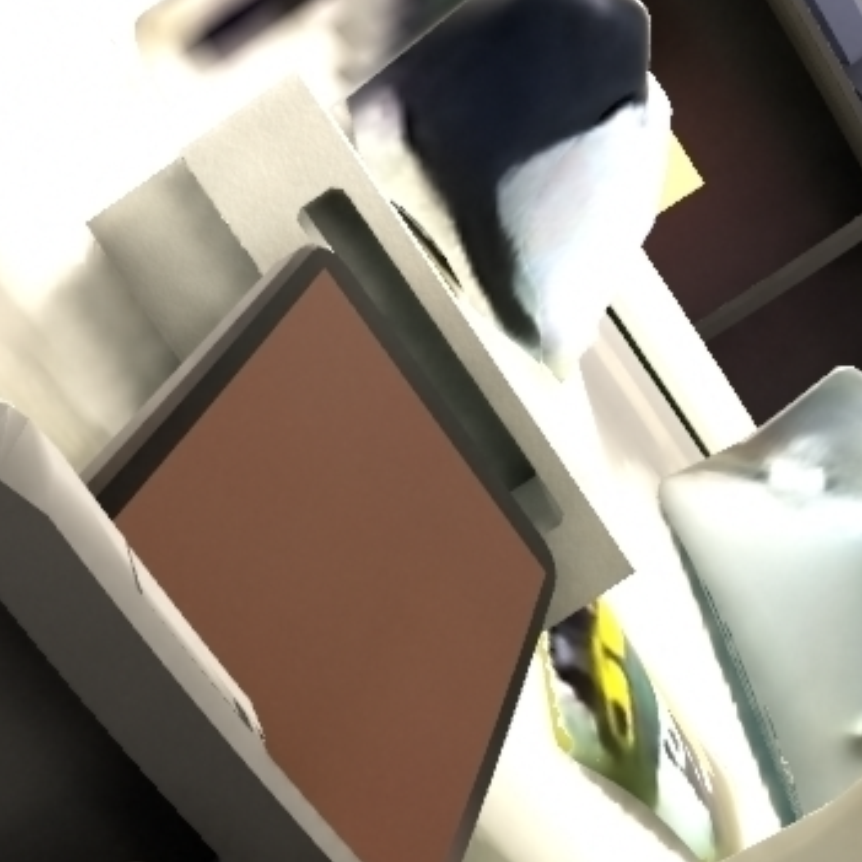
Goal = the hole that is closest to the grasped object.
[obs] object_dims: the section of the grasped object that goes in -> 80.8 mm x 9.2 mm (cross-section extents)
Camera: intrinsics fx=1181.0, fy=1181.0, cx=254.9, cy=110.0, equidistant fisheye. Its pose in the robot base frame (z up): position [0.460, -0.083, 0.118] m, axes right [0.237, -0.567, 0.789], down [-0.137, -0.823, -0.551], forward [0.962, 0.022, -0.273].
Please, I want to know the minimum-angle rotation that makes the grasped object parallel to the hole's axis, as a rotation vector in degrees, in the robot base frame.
[-1, 26, -3]
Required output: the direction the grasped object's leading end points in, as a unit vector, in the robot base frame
[0.97, 0.05, 0.24]
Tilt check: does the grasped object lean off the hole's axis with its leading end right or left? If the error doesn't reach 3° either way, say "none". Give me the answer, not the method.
right
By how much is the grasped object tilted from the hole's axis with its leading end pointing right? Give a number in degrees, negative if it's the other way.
25
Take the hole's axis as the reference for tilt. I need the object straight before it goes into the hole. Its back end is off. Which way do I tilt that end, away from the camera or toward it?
Toward the camera.
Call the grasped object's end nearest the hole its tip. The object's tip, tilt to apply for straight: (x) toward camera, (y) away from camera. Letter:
y
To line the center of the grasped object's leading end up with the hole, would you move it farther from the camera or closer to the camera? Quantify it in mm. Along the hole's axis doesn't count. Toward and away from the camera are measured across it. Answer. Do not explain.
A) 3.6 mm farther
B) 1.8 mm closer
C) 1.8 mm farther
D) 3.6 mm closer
D
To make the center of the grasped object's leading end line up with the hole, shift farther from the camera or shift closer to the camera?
closer
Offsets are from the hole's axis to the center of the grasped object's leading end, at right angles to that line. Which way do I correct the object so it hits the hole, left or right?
right
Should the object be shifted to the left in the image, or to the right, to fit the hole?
It should be shifted to the right.
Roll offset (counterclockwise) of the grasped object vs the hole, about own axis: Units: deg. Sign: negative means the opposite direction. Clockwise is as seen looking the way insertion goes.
0
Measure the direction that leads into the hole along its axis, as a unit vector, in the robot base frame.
[0.98, 0.00, -0.21]
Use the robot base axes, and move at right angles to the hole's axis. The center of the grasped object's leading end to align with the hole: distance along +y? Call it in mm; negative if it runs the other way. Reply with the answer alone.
2.7
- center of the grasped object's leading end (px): [432, 414]
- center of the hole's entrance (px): [435, 373]
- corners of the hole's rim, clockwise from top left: [292, 213], [338, 182], [568, 519], [523, 548]
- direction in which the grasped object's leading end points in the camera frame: [0.39, -0.31, 0.87]
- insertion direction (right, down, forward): [0.06, -0.02, 1.00]
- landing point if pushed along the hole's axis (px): [426, 395]
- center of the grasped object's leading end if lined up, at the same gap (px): [442, 391]
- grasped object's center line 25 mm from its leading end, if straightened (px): [445, 455]
